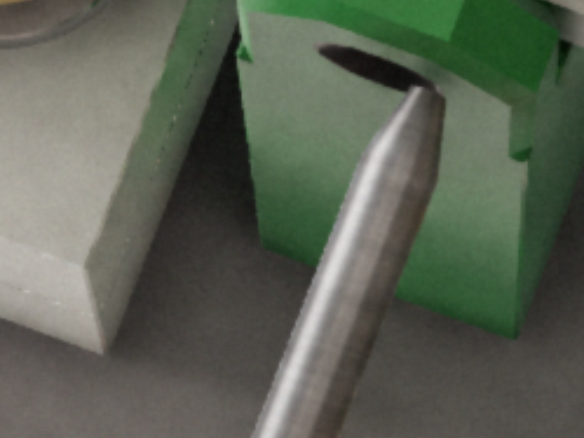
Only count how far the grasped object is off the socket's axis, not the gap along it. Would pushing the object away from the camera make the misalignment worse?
No
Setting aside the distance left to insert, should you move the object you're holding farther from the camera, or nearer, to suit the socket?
Farther
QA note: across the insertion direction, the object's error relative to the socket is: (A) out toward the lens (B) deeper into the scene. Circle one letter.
A
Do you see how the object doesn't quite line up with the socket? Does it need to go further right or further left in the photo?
It needs to go further left.
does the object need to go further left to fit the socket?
yes
